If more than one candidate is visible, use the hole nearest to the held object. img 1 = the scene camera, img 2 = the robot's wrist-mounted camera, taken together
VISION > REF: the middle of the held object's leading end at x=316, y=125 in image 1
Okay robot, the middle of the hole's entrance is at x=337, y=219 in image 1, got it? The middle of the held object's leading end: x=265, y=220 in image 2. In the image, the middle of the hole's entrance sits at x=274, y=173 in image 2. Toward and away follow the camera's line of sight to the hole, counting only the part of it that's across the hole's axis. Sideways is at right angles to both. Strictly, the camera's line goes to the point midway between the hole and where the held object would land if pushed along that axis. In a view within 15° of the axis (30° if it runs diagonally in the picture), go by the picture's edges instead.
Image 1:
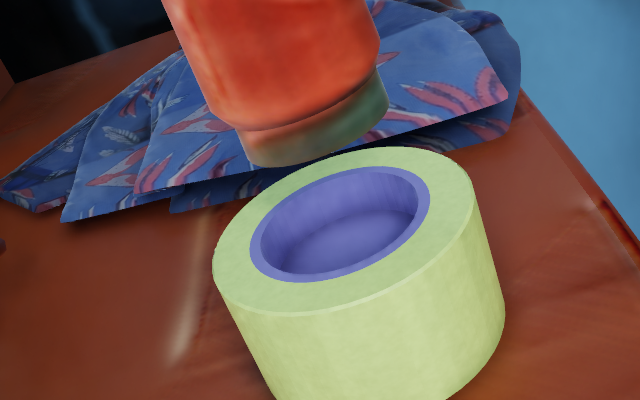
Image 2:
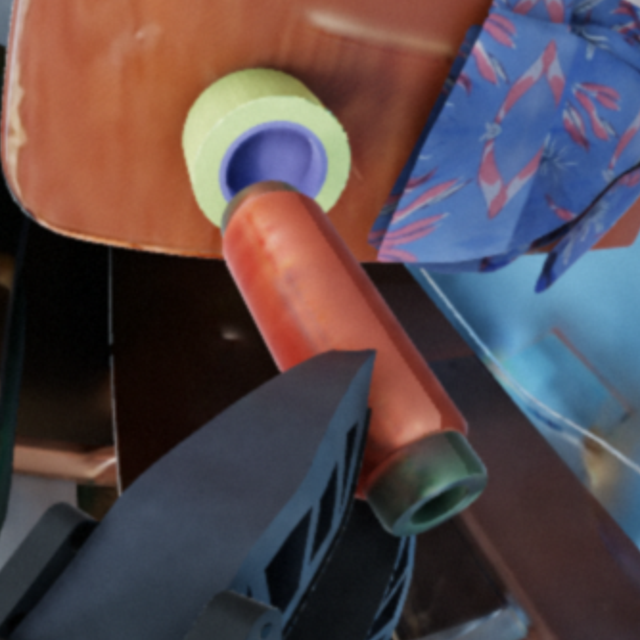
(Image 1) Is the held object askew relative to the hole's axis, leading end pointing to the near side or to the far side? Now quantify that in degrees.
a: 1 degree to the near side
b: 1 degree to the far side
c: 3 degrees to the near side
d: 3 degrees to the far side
c
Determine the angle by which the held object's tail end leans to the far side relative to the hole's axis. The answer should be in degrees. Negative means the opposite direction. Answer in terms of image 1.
3
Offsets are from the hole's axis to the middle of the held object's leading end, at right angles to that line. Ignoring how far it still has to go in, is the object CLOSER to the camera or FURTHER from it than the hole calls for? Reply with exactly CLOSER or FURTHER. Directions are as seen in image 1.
CLOSER
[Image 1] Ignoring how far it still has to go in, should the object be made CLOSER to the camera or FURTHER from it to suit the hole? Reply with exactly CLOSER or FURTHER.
FURTHER
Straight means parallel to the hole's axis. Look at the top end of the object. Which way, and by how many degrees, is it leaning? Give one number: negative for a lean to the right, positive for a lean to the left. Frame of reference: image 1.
+2°
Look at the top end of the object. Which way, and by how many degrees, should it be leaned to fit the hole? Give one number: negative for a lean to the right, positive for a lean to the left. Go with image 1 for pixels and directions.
-2°
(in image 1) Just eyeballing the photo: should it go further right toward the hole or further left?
It should go further left.
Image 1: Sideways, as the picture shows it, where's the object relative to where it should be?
Too far right
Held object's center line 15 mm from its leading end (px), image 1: x=289, y=60
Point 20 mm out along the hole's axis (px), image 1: x=310, y=148
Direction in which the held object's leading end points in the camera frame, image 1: [0.36, 0.82, 0.45]
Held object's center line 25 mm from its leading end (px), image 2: x=289, y=261
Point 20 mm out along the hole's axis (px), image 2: x=288, y=198
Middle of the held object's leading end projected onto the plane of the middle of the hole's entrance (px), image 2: x=246, y=180
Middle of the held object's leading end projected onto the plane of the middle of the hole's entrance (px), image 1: x=359, y=238
